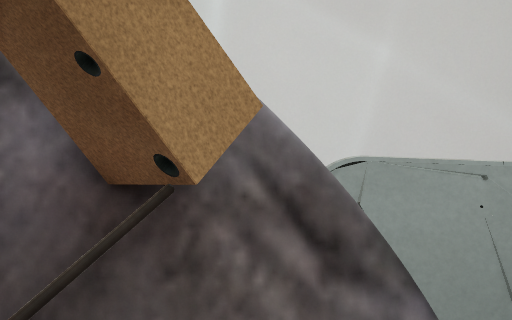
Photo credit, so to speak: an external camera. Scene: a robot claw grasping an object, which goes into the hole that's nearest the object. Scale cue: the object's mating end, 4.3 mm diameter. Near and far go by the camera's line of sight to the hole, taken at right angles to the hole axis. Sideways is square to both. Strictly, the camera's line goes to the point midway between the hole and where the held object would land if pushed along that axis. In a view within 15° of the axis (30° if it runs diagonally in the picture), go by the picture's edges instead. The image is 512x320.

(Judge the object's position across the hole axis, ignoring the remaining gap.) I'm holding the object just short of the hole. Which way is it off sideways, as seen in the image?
Right.

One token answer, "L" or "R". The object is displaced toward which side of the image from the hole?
R

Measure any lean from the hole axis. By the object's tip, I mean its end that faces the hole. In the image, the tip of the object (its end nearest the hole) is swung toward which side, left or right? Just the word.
right

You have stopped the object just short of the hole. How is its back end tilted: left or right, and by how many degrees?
Left, 8°

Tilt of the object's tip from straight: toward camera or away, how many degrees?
Toward, 6°

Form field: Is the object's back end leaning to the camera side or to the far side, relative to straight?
The back end leans 6° to the far side.
